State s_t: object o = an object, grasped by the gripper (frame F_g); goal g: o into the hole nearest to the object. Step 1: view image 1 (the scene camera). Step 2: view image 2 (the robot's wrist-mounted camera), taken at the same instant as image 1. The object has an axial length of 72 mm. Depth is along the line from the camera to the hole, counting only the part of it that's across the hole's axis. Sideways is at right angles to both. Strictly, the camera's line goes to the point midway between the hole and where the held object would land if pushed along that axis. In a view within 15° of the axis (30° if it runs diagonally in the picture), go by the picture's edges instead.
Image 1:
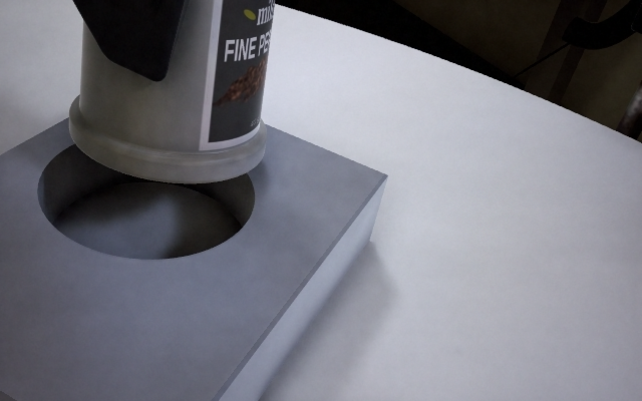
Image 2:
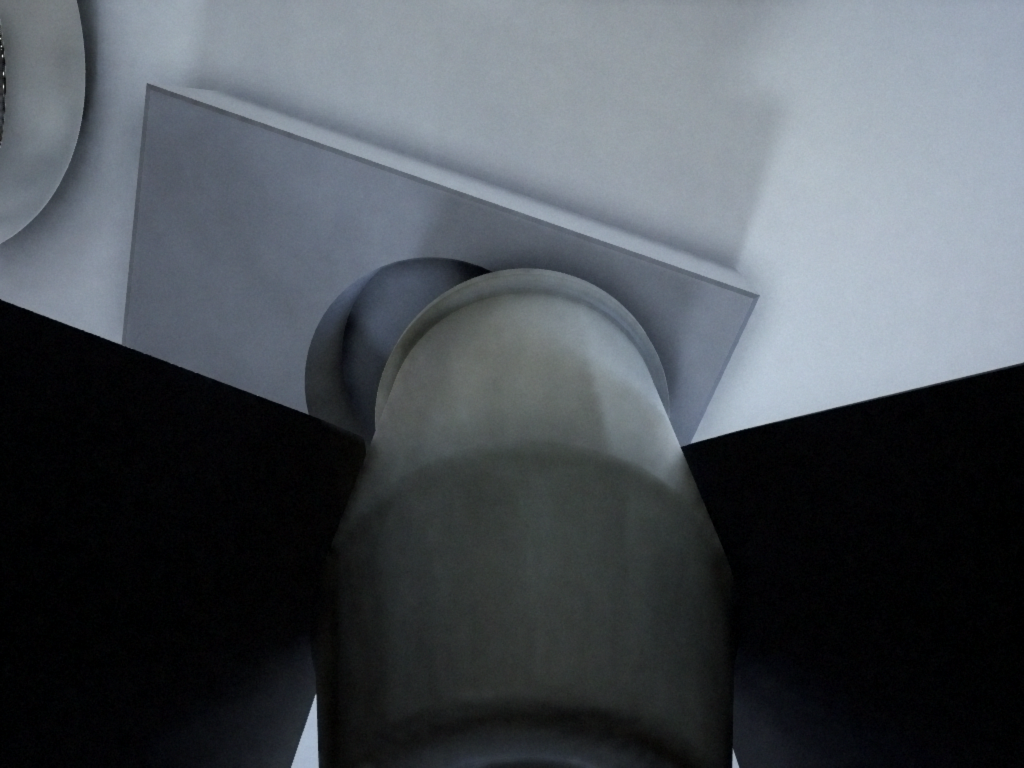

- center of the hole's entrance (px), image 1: (150, 186)
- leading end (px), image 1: (169, 138)
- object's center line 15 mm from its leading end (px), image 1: (175, 80)
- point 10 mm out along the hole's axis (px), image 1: (150, 151)
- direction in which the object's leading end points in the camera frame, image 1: [-0.20, 0.85, 0.49]
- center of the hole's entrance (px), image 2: (436, 401)
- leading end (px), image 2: (521, 411)
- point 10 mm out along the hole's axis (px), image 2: (420, 424)
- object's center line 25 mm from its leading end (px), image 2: (525, 490)
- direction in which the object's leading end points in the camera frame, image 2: [0.00, -0.36, 0.93]
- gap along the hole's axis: 4 mm
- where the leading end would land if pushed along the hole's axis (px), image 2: (524, 402)
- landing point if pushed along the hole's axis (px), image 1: (169, 151)
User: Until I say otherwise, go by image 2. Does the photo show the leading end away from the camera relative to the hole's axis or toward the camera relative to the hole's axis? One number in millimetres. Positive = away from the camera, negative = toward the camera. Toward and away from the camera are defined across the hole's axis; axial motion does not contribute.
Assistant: -7
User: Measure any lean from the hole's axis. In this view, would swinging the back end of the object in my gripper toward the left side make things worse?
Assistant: No
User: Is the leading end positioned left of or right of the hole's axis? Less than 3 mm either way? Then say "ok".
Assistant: right
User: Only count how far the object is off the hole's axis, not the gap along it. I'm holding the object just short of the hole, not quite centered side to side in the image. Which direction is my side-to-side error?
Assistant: Rightward.
